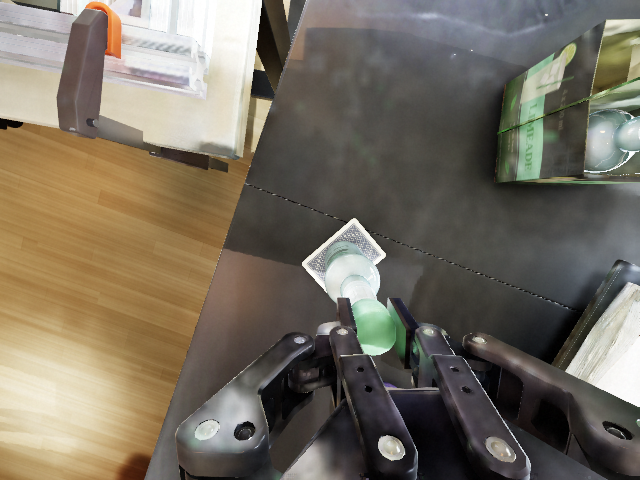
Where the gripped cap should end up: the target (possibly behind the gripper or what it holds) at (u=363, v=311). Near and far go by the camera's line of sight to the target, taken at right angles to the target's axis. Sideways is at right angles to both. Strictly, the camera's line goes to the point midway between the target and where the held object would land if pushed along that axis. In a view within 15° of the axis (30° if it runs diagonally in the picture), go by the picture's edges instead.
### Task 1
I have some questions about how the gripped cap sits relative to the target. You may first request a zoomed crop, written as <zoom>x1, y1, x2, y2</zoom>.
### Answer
<zoom>310, 270, 410, 370</zoom>
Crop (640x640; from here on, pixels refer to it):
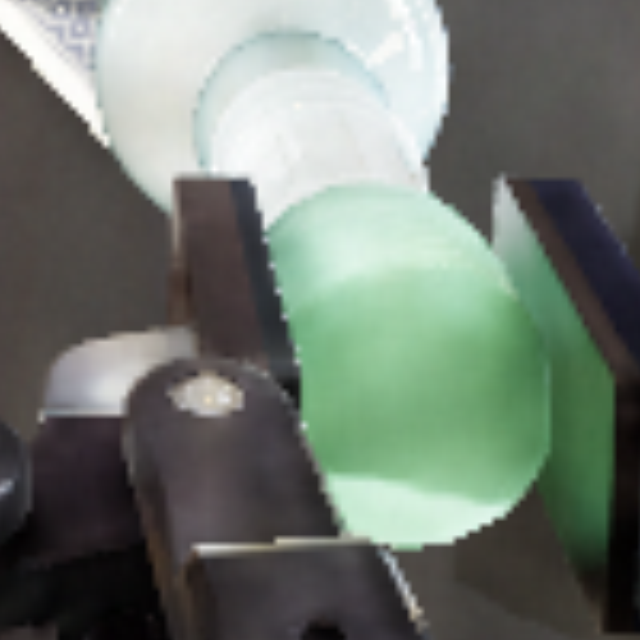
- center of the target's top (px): (345,264)
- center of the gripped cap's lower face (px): (365,305)
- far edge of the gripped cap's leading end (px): (410,421)
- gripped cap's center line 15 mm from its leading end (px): (394,371)
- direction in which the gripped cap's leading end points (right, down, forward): [0.00, -0.10, 1.00]
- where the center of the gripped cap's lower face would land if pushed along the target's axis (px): (341,246)
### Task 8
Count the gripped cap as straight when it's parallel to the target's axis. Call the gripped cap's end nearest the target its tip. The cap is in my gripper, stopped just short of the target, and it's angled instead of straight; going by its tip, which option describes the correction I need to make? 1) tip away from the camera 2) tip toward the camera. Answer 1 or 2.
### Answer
2
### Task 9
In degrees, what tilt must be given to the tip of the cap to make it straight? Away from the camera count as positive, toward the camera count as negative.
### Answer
-2.8°
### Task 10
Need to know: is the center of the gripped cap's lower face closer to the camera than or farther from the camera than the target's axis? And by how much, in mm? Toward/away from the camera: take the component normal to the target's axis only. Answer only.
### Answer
2.0 mm closer
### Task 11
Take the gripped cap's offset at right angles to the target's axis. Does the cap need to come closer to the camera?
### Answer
No.
